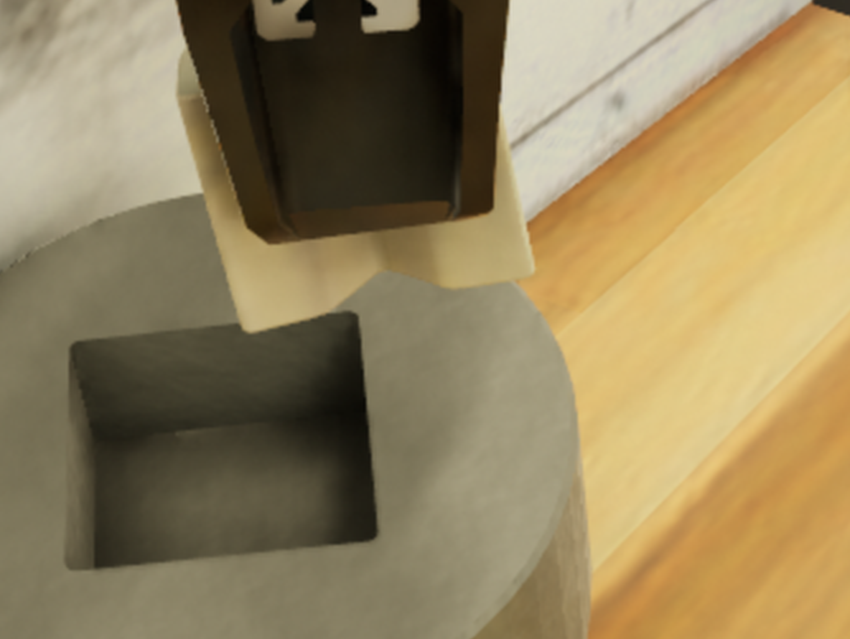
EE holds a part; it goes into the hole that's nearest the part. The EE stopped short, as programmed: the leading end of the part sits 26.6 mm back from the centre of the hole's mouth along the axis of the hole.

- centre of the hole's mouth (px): [217, 436]
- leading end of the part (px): [376, 220]
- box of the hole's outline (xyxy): [62, 309, 378, 572]
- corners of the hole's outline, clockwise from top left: [69, 341], [362, 309], [378, 540], [62, 572]
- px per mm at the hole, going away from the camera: 8.1
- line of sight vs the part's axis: 54°
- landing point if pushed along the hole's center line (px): [407, 423]
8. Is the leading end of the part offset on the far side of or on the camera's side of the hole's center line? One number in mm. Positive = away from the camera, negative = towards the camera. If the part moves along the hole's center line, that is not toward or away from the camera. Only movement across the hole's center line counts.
-2.7
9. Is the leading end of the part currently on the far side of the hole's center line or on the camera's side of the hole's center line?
camera's side
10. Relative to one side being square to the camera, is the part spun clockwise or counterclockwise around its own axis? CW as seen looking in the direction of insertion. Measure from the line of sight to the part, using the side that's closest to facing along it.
clockwise
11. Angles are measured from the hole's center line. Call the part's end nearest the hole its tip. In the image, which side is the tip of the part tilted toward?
Right
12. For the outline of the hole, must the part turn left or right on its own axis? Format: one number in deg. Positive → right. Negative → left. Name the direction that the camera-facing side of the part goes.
-3
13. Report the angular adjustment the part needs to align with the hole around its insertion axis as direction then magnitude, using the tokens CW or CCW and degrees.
CW 3
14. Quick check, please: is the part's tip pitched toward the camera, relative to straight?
Yes
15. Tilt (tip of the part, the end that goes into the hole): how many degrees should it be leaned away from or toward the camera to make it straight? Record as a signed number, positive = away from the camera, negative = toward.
9°
